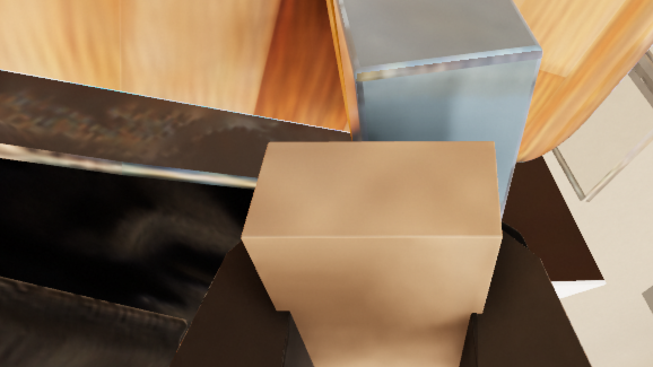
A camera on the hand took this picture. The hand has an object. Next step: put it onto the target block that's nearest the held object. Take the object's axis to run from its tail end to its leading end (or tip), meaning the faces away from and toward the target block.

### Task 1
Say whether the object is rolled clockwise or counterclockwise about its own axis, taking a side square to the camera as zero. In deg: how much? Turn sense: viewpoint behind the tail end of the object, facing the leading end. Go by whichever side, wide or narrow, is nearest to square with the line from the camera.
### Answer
3° counterclockwise

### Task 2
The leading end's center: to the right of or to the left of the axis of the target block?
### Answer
left

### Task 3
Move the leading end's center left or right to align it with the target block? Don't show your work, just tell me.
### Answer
right

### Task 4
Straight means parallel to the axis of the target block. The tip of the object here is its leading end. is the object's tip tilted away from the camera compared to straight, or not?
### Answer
yes

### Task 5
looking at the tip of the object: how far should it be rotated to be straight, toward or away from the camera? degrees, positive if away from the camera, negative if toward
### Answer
-2°

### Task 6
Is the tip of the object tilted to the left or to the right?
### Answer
The tip is tilted to the right.

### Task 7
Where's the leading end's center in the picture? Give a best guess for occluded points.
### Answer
[389, 262]

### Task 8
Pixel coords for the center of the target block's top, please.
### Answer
[442, 194]

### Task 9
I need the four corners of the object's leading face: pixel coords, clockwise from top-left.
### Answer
[267, 139], [495, 139], [458, 332], [329, 332]

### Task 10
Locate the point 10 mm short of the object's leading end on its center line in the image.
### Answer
[387, 314]

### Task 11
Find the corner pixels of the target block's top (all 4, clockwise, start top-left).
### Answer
[351, 73], [548, 47], [493, 262], [377, 283]

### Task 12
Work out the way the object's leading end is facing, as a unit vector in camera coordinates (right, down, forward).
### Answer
[0.01, -0.80, 0.59]

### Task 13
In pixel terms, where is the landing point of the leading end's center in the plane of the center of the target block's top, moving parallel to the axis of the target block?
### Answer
[377, 208]
